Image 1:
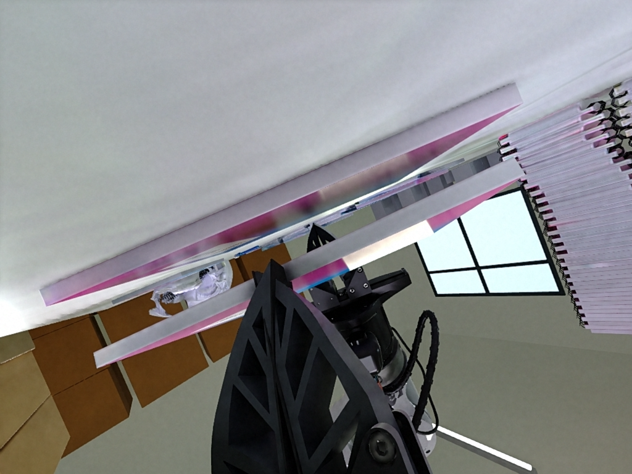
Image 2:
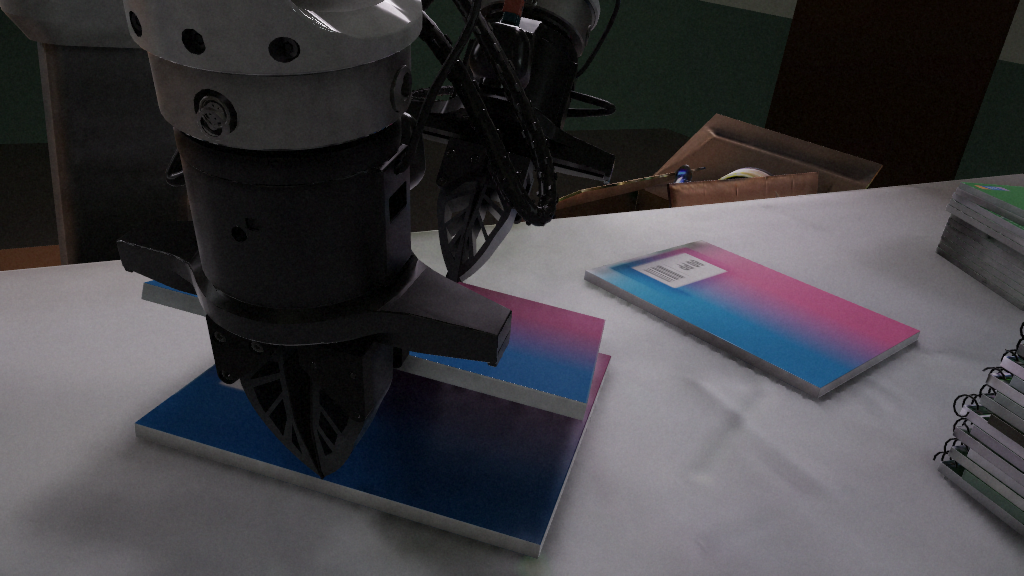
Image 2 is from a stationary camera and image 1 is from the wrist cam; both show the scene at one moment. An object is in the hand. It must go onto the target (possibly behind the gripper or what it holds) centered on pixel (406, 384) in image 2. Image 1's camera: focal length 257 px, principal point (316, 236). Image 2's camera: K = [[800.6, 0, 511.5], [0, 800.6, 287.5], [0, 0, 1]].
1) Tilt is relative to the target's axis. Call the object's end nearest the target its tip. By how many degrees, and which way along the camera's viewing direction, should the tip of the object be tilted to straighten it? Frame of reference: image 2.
11.8° away from the camera

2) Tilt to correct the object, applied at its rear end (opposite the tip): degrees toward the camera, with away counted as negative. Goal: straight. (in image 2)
11.8°

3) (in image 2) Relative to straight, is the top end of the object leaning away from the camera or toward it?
It leans 11.8 degrees away from the camera.

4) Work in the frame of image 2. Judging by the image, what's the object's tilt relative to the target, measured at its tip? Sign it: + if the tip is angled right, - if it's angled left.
-6.8°

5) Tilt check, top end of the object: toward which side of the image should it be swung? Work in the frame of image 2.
Left
